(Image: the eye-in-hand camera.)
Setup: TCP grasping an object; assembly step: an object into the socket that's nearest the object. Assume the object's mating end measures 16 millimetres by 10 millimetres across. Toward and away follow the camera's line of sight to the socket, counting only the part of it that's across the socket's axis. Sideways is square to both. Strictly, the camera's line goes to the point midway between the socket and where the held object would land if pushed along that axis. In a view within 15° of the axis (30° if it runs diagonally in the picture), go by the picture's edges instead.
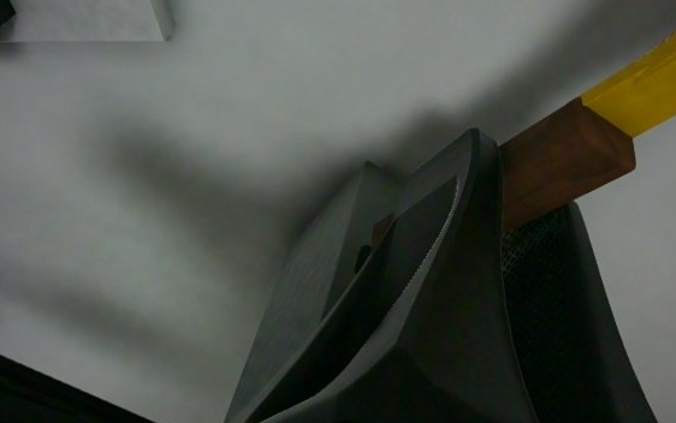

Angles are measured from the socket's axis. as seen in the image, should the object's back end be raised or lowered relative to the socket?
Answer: it should be raised.
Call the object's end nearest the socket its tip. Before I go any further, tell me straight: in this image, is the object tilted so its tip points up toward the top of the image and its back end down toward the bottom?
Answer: Yes
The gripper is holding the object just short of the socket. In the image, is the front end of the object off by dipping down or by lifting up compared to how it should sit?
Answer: up
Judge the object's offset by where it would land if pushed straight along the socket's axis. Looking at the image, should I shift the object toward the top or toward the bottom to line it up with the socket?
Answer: Shift it toward the bottom of the image.
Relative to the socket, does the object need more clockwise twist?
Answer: Yes.
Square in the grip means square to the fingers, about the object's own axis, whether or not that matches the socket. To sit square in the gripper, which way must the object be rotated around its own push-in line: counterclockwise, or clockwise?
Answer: It must be rotated clockwise, by 10.4 degrees.
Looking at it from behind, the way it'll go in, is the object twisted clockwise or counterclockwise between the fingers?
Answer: counterclockwise
